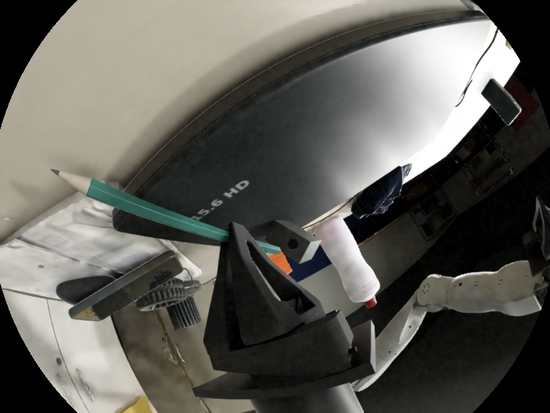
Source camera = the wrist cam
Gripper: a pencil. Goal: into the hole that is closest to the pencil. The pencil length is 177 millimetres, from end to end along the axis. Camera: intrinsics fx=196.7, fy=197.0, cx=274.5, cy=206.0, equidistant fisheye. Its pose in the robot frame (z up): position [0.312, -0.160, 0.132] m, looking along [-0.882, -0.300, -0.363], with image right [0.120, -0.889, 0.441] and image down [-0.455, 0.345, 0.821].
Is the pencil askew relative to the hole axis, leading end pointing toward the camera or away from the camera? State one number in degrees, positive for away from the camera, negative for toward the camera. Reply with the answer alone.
+6
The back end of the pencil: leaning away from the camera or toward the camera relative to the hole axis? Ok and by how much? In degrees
Toward, 6 degrees
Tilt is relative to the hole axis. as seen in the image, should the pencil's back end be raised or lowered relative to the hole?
it should be lowered.
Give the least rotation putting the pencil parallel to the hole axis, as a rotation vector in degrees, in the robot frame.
[6, -6, 9]
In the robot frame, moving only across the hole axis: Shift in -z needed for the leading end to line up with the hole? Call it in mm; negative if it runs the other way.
+2
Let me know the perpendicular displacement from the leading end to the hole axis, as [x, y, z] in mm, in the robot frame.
[4.1, -4.4, -2.1]
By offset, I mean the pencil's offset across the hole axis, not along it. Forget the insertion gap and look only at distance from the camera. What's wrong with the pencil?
Too far from the camera.
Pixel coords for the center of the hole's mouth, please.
(292, 244)
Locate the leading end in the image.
(278, 251)
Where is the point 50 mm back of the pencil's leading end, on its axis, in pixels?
(247, 242)
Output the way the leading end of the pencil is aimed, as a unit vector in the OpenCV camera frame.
[0.46, 0.31, 0.83]
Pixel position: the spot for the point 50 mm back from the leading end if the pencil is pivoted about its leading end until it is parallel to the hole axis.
(243, 257)
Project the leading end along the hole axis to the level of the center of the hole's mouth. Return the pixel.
(289, 248)
